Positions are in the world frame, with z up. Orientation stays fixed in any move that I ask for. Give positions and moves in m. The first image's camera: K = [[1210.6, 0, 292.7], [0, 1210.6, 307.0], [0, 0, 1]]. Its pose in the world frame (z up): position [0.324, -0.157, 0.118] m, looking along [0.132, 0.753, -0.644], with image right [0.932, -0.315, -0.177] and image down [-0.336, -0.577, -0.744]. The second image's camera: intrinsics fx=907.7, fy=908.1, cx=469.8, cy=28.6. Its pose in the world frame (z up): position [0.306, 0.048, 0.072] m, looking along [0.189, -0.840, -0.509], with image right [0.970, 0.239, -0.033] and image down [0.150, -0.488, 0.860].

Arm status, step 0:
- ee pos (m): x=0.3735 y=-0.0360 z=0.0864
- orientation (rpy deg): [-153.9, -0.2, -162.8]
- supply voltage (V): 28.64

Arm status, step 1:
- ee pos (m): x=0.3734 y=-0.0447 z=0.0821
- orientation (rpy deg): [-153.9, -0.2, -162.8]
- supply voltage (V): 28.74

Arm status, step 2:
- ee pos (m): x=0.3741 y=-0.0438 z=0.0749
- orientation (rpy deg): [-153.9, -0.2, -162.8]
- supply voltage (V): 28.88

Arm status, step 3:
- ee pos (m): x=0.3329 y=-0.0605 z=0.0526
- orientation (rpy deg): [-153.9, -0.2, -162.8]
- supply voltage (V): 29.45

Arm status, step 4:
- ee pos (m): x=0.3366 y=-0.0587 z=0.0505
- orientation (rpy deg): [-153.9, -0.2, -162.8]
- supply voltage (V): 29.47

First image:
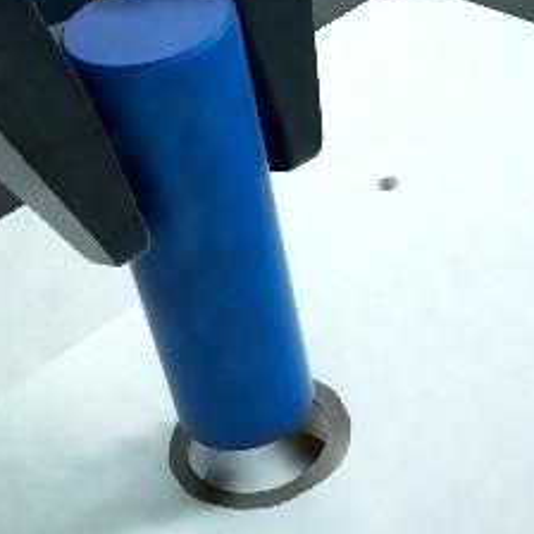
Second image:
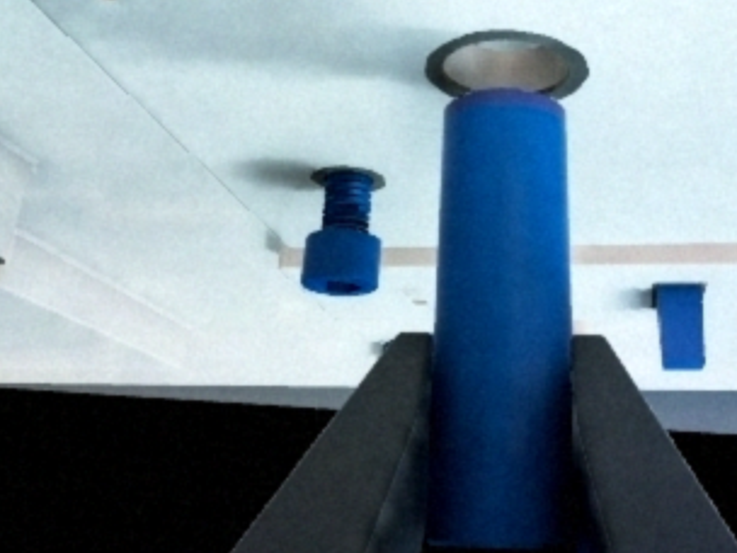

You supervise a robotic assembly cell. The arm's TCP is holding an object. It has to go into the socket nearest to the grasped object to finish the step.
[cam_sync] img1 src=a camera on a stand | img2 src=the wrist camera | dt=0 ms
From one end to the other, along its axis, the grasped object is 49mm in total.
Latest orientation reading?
[-153.9, -0.2, -162.8]

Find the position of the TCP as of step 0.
x=0.3735 y=-0.0360 z=0.0864

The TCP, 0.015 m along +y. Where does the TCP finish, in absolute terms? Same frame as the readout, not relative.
x=0.3366 y=-0.0437 z=0.0505
